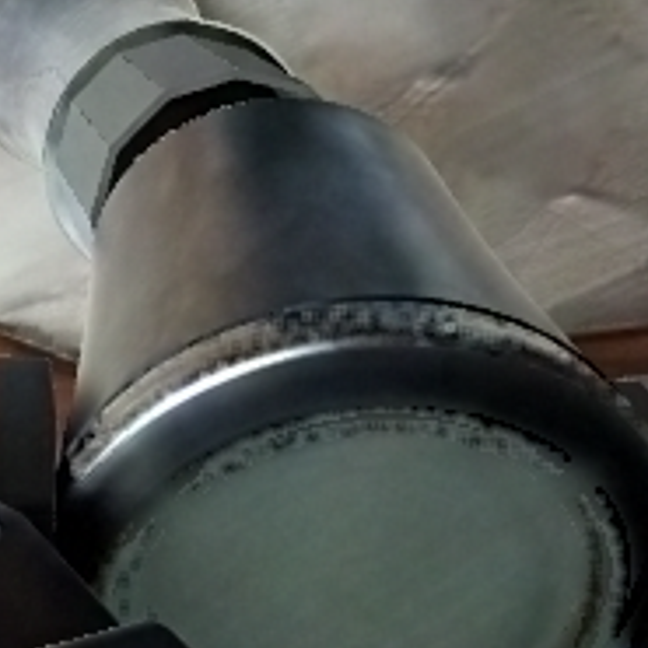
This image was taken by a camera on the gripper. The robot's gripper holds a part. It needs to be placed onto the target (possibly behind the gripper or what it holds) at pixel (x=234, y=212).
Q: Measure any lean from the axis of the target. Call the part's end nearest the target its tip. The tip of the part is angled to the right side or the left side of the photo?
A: It is angled to the right side.
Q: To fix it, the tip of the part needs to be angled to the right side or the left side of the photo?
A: It needs to be angled to the left side.
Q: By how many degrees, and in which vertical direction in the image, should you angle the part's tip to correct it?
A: 18° down
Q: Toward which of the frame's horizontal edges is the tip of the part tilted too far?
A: Toward the top edge
